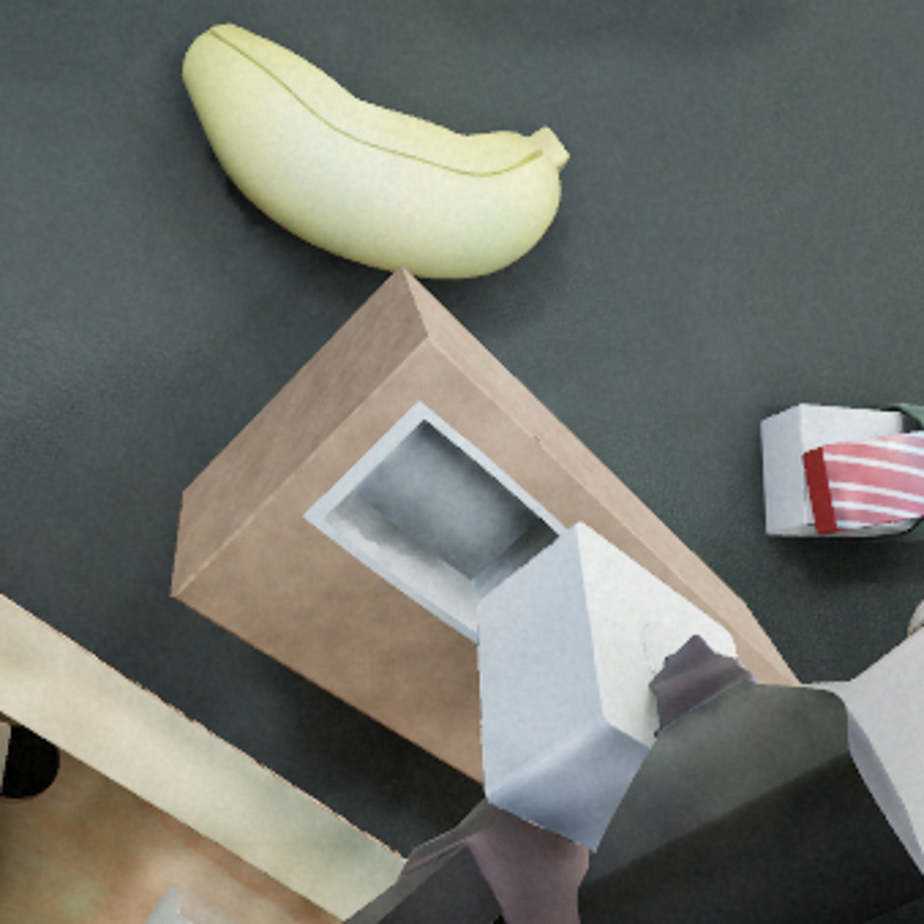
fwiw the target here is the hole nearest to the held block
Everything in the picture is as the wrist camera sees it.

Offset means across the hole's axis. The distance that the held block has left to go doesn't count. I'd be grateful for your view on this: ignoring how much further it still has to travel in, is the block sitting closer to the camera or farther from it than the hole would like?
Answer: farther
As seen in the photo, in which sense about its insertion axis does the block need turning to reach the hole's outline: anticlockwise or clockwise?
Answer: clockwise
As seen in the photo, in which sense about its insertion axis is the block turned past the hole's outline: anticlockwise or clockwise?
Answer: anticlockwise
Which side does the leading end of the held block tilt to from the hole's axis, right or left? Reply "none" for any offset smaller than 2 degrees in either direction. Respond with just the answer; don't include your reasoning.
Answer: right
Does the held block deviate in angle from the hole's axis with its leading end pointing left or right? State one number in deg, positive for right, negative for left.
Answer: +11
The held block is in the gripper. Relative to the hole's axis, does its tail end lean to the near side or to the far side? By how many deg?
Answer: far side, 8 degrees
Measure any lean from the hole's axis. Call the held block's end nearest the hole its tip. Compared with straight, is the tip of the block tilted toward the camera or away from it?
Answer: The tip is tilted 8° toward the camera.
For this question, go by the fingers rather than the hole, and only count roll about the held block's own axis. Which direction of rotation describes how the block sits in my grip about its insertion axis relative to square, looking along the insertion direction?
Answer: Counterclockwise
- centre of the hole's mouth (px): (460, 540)
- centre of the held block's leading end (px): (609, 615)
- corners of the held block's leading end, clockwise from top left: (476, 597), (576, 517), (730, 633), (635, 696)
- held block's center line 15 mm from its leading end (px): (620, 687)
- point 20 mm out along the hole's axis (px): (479, 601)
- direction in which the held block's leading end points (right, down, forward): [-0.12, -0.73, 0.68]
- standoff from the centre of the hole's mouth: 28.3 mm
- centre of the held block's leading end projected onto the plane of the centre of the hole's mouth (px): (566, 529)
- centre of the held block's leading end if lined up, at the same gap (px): (488, 631)
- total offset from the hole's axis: 19.4 mm
